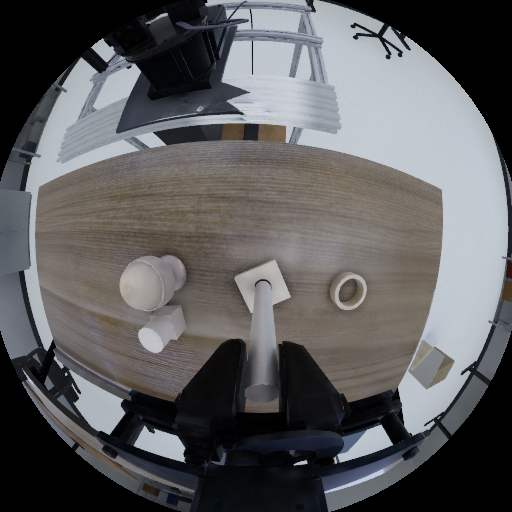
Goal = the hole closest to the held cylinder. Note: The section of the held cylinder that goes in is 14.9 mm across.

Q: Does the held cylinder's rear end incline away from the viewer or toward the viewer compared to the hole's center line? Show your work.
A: If it were straight, the held cylinder would be seen about 17° from end-on
It's seen about 22° from end-on
Its rear end leans 22 - 17 = 5° away from the viewer, so its leading end points toward the viewer
Answer: Away
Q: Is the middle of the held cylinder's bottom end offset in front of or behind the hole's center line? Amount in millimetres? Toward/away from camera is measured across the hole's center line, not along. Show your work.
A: Leading end at (263,288), hole at (262,287)
Gap along the axis ≈ 9.1 mm
Pushed straight in, it lands at (262,285)
Its miss has a component of 2.1 px toward the viewer
Scale that way ≈ 0.94 px/mm
Offset = 2.1 / 0.94 = 2.2 mm
Answer: In front, 2.2 mm
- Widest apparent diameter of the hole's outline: 17 px
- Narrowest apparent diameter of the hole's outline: 16 px
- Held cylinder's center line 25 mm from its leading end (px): (263,299)
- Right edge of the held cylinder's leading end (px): (270,287)
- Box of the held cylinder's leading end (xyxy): [255, 280, 270, 295]
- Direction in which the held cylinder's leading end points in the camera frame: [0.02, -0.21, 0.98]
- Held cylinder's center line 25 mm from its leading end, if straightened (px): (263,296)
